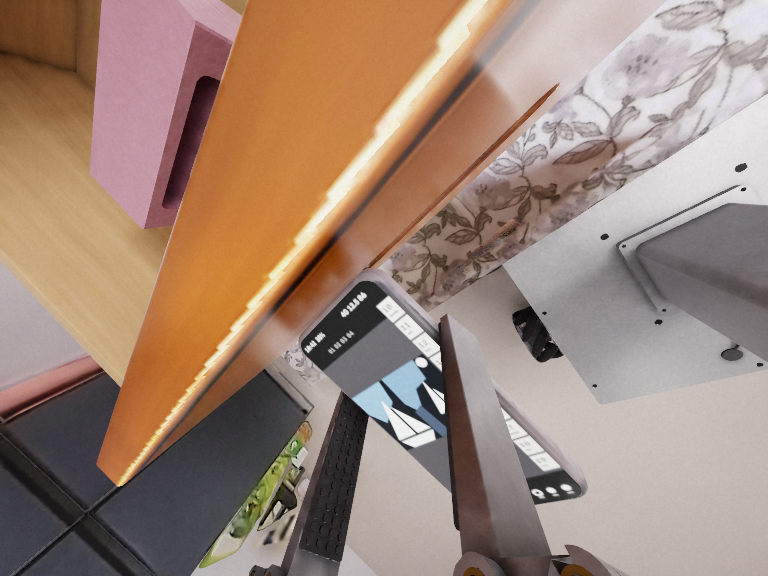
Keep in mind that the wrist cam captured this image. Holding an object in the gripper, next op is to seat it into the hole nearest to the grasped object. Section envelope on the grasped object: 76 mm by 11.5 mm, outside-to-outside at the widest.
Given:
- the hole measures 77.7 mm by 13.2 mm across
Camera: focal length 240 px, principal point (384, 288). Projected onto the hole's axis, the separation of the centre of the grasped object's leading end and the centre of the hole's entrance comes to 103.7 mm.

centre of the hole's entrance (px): (190, 153)
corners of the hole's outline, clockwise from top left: (199, 72), (228, 84), (185, 207), (160, 209)
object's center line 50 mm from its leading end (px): (392, 368)
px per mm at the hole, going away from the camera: 1.7
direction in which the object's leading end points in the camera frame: [-0.71, -0.70, -0.07]
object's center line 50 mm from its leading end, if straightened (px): (388, 372)
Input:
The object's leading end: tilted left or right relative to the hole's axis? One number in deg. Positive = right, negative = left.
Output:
-4
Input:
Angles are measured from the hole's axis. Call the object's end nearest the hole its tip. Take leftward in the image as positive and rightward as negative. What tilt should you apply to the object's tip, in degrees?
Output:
-4°
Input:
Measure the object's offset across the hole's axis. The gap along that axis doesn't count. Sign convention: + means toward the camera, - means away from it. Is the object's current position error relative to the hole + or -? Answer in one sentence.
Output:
The error is -.
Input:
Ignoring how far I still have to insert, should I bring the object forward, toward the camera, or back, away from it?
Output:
I should bring it forward.
